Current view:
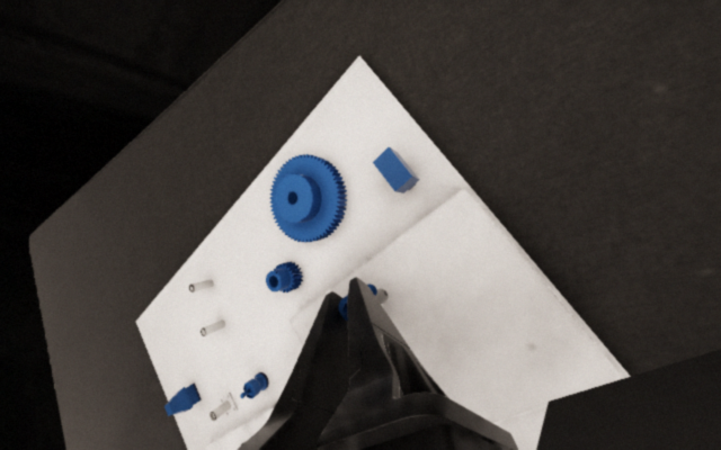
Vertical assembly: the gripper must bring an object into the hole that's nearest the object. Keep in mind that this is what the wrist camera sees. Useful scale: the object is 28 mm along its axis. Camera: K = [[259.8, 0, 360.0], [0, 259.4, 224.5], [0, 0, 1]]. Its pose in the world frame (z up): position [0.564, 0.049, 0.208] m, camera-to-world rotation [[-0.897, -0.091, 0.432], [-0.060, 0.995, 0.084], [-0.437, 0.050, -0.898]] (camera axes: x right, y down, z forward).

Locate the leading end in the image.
(370, 290)
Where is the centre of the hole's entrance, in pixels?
(381, 296)
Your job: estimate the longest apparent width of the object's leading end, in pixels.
14 px
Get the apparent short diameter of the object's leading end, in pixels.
12 px
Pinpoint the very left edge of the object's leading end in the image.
(364, 289)
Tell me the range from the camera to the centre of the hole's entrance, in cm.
16.3 cm
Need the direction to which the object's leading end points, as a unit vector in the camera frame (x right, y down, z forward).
[0.39, -0.10, 0.92]
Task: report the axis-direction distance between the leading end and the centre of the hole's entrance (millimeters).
9.1 mm
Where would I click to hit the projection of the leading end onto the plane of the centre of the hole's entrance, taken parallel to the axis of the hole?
(376, 286)
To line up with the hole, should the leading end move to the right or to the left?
right
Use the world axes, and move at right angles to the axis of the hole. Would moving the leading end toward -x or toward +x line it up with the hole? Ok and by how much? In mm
-x, 3.3 mm
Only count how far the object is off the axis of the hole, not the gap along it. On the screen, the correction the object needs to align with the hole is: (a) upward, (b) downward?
(b) downward
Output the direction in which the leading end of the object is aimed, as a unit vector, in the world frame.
[0.06, -0.04, -1.00]
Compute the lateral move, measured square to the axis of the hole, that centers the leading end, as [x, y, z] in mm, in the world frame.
[-3.3, 5.3, 0.0]
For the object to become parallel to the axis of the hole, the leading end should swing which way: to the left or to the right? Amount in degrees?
Unclear from this view: probably between 15 deg left and 27 deg right. I'd look again from closer, or from another side.
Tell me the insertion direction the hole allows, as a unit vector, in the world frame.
[0.00, 0.00, -1.00]
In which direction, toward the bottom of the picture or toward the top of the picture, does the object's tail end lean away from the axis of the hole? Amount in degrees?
Hard to tell from this view: probably between 3 deg up and 39 deg down. A closer look or another angle would help.
